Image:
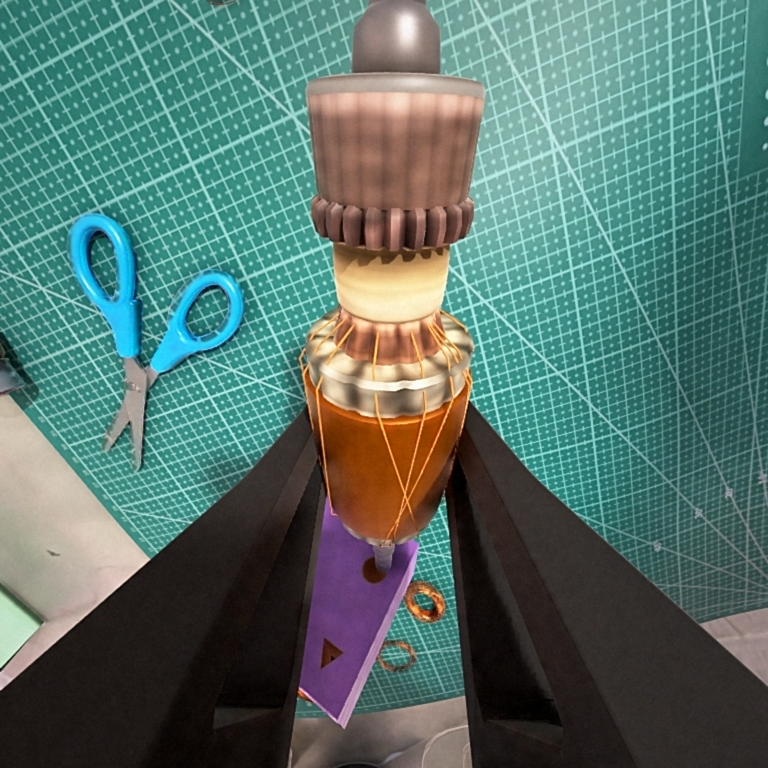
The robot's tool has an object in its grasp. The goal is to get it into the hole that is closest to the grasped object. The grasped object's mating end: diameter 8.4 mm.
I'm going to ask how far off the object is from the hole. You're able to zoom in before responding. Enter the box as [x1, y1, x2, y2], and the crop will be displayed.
[330, 510, 430, 610]
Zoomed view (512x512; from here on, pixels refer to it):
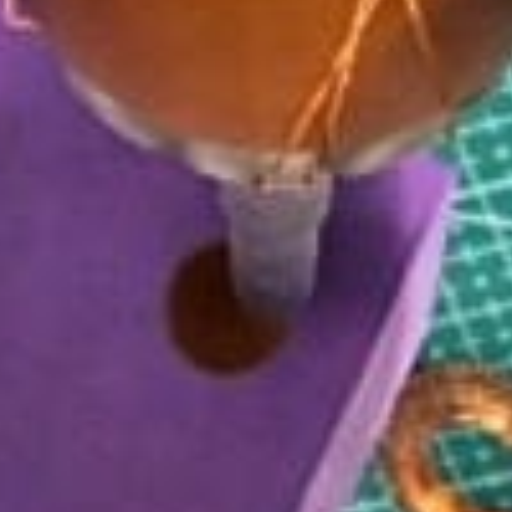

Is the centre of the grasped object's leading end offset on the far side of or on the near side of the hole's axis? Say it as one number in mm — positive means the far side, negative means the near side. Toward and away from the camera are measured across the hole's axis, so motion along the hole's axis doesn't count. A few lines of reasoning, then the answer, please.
Leading end at [273, 279], hole at [226, 306]
Gap along the axis ≈ 0.6 mm
Pushed straight in, it lands at [273, 282]
Its miss has a component of 23.9 px to the far side
Scale that way ≈ 13.72 px/mm
Offset = 23.9 / 13.72 = 1.7 mm
Answer: +1.7

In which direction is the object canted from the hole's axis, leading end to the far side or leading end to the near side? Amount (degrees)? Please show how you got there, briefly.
Leading end at [273, 279]
30 mm back along its center line: [277, 106]
If it were straight, that would be at [279, 97]
The difference has a component of 8.9 px to the near side
At about 14.72 px/mm, that's 8.9 / 14.72 = 0.6 mm
Its tail end leans asin(0.6 / 30) = 1° that way, so its leading end points to the far side
Answer: 1 degree to the far side

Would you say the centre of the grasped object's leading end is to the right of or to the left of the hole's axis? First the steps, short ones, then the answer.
Leading end at [273, 279], hole at [226, 306]
Gap along the axis ≈ 0.6 mm
Pushed straight in, it lands at [273, 282]
Its miss has a component of 46.1 px right
Scale that way ≈ 12.58 px/mm
Offset = 46.1 / 12.58 = 3.7 mm
Answer: Right

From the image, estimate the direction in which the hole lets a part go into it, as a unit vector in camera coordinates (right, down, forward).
[-0.02, 0.78, 0.63]

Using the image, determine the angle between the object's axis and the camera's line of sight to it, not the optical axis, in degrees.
20
